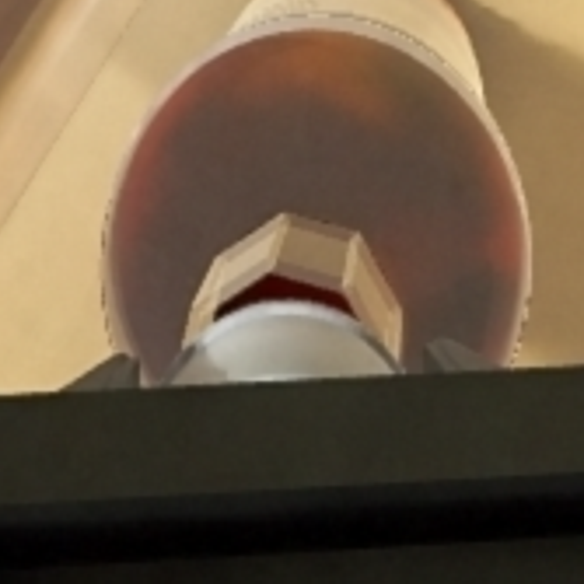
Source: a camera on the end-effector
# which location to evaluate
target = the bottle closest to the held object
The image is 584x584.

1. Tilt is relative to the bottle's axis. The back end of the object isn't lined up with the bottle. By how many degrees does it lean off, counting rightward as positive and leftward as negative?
+5°
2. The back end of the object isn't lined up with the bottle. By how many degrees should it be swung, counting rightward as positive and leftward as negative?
-5°
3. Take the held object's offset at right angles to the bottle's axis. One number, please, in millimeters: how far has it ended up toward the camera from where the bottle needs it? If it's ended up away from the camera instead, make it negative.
-6 mm
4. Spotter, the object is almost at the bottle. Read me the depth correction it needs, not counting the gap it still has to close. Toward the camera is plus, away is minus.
+6 mm
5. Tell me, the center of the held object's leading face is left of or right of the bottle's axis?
Right
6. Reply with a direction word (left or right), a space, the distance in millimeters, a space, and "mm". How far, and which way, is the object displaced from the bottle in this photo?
right 2 mm
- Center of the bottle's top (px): [282, 387]
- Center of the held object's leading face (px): [283, 469]
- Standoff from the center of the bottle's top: 4 mm
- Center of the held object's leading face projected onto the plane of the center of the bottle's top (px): [286, 455]
